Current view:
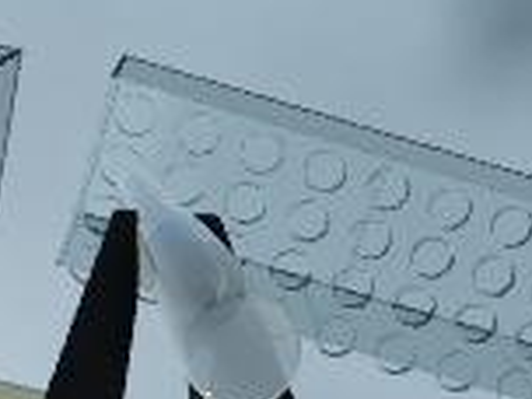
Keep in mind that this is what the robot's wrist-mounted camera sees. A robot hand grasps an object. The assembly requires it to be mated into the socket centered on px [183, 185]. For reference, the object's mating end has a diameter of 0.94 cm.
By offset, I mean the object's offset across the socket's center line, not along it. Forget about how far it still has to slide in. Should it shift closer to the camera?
No
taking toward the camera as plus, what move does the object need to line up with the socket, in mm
-5 mm
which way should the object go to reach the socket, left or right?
right
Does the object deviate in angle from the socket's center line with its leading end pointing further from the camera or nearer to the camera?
further
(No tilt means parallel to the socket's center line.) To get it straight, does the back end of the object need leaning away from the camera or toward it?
Away from the camera
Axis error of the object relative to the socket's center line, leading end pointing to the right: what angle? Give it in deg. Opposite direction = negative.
-6.4
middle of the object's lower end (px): (135, 186)
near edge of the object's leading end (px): (137, 167)
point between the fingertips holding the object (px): (156, 220)
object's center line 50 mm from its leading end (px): (152, 213)
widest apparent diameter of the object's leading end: 38 px
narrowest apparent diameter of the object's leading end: 37 px
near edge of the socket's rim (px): (185, 165)
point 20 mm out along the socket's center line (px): (182, 207)
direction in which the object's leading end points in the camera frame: [-0.10, 0.05, 0.99]
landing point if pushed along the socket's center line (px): (141, 161)
